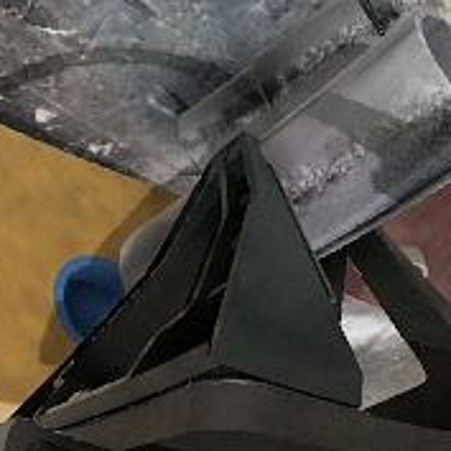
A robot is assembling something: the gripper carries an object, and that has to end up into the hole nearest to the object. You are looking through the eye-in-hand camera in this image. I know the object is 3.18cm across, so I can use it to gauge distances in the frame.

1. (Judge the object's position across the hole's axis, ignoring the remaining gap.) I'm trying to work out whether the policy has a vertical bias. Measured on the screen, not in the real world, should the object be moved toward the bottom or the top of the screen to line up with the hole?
Top

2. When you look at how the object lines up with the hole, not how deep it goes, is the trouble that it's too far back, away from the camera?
No

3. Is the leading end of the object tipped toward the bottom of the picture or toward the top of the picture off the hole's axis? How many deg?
3.0° up

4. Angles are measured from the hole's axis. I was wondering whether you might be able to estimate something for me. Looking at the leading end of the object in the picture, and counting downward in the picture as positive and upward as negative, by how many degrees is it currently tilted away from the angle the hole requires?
-3.0°

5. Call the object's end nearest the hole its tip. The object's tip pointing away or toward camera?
away

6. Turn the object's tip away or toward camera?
toward

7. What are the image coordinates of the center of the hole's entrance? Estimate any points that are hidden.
(107, 308)

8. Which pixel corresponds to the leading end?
(166, 274)

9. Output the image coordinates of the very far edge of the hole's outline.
(136, 290)

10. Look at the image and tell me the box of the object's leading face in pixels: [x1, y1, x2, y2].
[118, 226, 210, 324]

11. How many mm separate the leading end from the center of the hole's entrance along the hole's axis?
34.3 mm

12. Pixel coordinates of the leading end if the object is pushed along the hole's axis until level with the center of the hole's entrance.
(103, 316)

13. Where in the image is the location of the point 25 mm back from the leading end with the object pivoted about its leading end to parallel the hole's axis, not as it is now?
(222, 235)
